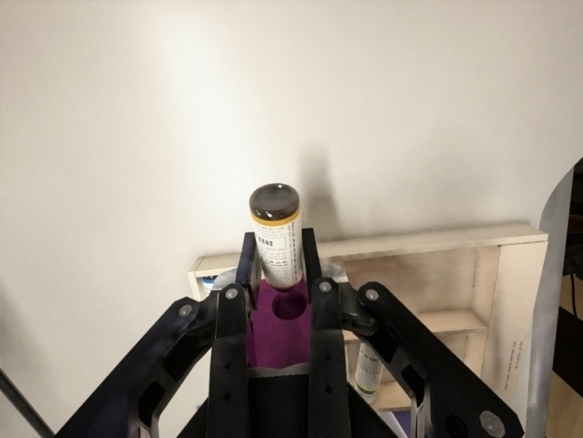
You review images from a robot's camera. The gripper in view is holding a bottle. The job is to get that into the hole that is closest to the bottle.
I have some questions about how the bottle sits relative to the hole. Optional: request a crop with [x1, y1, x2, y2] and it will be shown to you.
[160, 170, 380, 390]
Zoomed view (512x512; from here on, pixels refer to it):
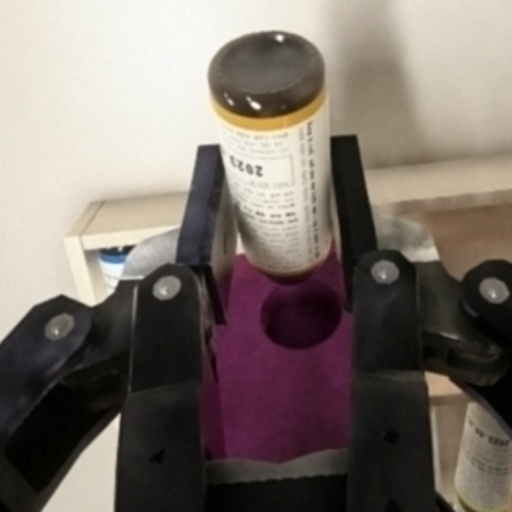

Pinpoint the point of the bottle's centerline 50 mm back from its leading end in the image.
(274,133)

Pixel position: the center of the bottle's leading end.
(289,259)

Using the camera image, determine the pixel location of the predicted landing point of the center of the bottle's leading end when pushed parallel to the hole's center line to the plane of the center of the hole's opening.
(300,312)

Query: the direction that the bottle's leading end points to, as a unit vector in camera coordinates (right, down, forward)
[0.05, 0.71, 0.70]

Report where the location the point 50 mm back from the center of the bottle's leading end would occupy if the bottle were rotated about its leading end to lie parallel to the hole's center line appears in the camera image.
(259,109)

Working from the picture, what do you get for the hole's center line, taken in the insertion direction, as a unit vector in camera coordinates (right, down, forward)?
[0.12, 0.82, 0.56]

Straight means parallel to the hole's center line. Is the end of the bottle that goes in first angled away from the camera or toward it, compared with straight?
away

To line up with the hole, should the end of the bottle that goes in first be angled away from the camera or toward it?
toward

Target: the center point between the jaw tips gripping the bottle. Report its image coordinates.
(282,167)

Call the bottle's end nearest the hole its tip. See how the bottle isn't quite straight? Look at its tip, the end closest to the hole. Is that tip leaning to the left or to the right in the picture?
Left

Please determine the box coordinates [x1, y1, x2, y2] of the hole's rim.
[260, 278, 342, 348]

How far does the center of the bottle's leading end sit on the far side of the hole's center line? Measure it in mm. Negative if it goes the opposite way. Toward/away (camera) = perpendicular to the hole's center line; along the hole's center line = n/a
0
